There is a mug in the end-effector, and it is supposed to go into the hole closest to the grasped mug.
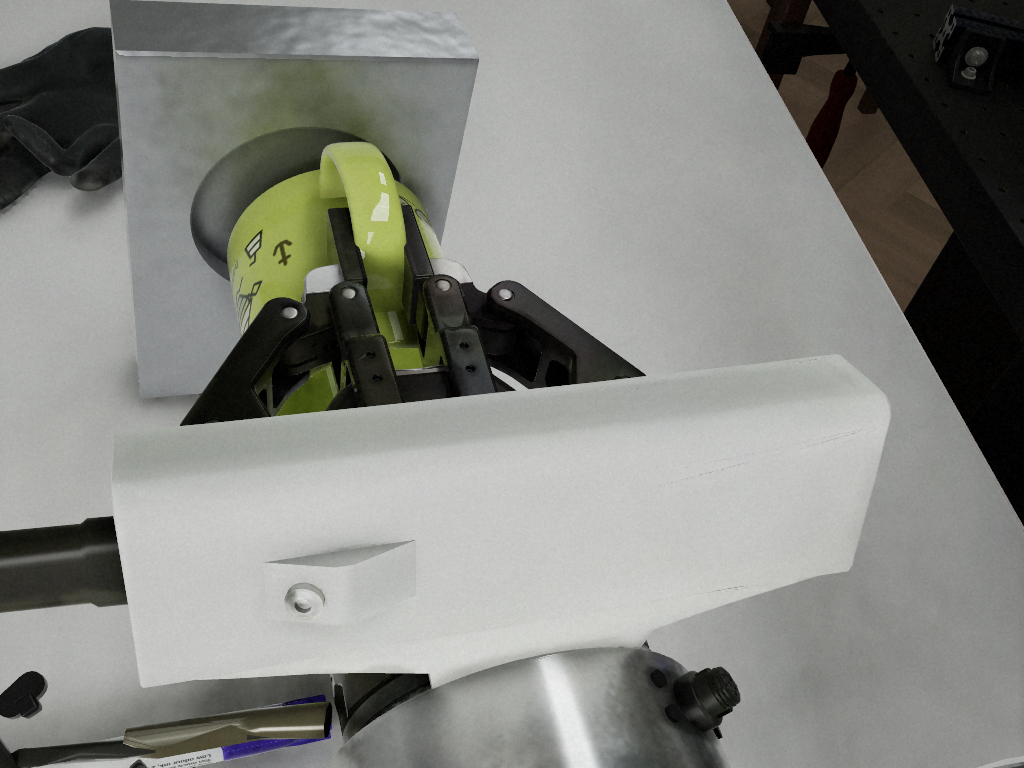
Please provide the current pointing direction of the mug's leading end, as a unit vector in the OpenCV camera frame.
[-0.29, -0.74, 0.61]
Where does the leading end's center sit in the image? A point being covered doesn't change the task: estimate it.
(331, 249)
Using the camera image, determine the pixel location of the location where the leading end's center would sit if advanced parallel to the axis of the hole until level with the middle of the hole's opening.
(330, 245)
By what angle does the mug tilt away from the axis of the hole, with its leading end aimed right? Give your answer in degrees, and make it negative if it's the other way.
0.4
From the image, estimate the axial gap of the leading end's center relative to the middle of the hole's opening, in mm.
2.7 mm
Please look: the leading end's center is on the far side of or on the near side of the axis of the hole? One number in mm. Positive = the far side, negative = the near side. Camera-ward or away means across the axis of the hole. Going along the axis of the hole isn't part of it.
18.4
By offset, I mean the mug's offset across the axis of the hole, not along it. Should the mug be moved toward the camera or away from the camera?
toward the camera
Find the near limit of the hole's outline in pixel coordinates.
(276, 130)
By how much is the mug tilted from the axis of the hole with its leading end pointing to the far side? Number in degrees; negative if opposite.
0.4
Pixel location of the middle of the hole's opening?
(301, 217)
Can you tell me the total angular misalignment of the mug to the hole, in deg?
0.5°
